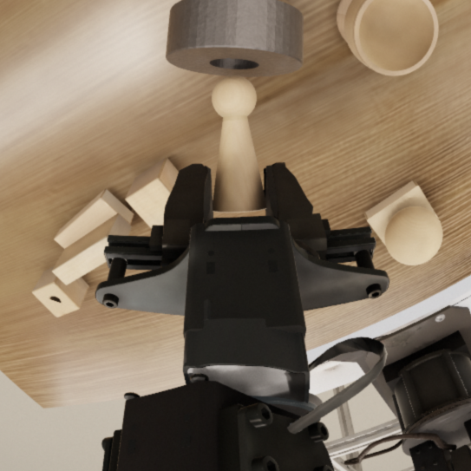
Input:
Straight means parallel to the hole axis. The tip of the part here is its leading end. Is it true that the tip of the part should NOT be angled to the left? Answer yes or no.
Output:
yes
